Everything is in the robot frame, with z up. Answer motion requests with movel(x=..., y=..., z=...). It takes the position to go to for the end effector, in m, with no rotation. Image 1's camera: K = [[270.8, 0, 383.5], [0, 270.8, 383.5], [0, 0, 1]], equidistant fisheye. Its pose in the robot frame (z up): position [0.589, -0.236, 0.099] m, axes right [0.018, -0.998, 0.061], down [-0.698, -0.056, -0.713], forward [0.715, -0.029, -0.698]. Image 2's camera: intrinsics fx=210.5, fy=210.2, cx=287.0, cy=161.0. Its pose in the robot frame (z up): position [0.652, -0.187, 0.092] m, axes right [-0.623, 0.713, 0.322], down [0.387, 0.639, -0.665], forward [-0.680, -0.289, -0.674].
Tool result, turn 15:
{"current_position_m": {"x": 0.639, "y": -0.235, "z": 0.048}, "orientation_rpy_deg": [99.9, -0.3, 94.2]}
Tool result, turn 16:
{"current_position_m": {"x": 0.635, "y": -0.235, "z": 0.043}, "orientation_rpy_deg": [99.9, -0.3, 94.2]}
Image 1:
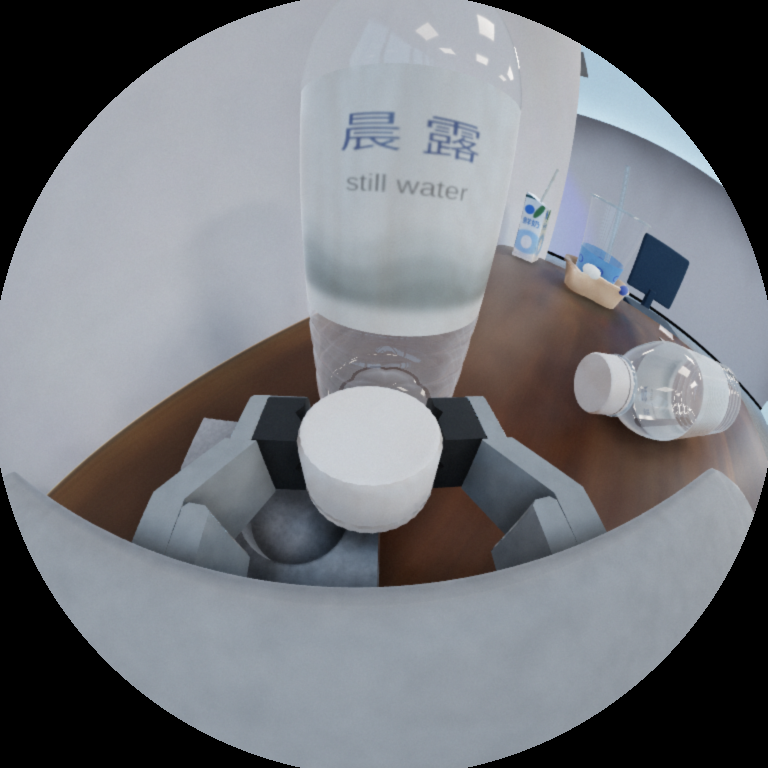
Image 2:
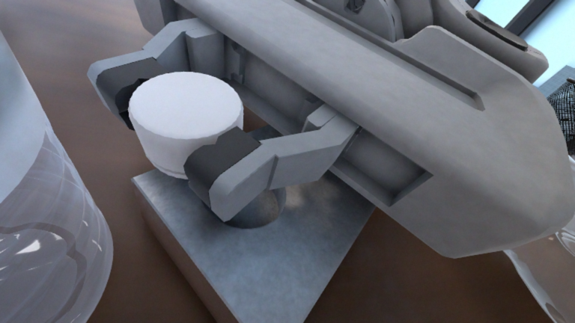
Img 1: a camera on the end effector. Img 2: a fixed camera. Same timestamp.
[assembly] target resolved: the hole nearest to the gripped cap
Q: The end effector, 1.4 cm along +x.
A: movel(x=0.649, y=-0.235, z=0.043)

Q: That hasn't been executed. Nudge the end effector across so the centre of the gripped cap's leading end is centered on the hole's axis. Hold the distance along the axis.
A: movel(x=0.628, y=-0.214, z=0.043)

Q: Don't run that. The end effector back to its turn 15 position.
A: movel(x=0.639, y=-0.235, z=0.048)
